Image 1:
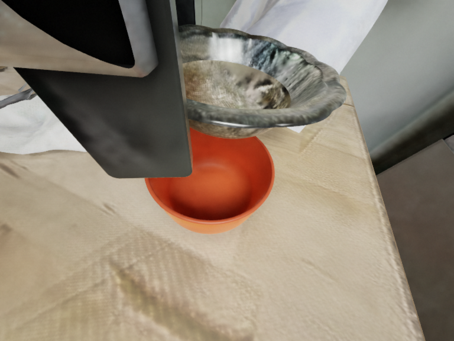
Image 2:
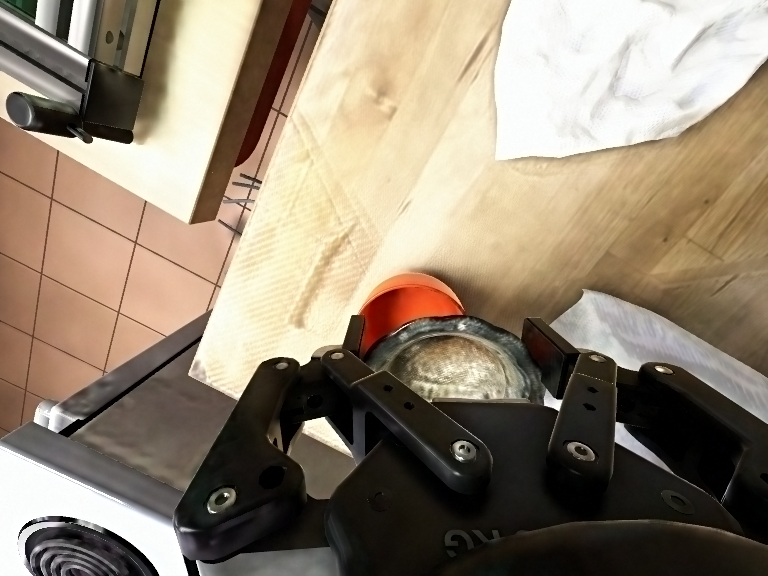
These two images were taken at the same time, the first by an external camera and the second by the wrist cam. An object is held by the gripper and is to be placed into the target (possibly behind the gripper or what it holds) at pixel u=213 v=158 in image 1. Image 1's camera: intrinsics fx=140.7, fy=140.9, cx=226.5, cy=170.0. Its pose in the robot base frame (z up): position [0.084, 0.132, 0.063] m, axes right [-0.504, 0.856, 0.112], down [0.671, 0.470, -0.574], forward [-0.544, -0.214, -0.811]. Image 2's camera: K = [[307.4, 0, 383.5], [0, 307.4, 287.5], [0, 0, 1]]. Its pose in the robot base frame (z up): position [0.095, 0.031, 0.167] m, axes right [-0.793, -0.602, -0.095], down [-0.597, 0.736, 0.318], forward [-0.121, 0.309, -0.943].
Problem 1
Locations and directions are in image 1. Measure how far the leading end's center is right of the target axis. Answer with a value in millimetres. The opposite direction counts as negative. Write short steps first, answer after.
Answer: Leading end at (225, 116), target at (213, 158)
Gap along the axis ≈ 16.5 mm
Pushed straight in, it lands at (222, 138)
Its miss has a component of 7.9 px right
Scale that way ≈ 1.59 px/mm
Offset = 7.9 / 1.59 = 5.0 mm
=> +5.0
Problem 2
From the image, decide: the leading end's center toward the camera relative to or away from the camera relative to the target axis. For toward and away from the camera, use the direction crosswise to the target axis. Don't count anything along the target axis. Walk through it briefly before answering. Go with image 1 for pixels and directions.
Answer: Image 1: leading end at (225, 116), target at (213, 158)
Image 2: leading end at (441, 369), target at (411, 342)
Let g be the gap along the axis, d the offset away from image 1's camera, and s the offset to the right in image 1
s ≈ 4.9 mm
In image 1 it looks 24.6 mm out along the axis: 0.64 g + 0.77 d - 0.04 s = 24.6
In image 2 it looks 17.6 mm across the axis (right is positive): 0.99 d - 0.15 s = 17.6
Solving: g = 16.5 mm, d = 18.5 mm
=> Away
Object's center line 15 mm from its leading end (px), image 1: (228, 88)
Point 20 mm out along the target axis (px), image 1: (214, 131)
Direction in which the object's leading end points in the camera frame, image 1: [-0.12, 0.58, 0.81]
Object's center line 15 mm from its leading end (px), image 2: (444, 386)
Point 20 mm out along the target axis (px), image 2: (410, 359)
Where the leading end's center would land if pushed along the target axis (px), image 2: (439, 354)
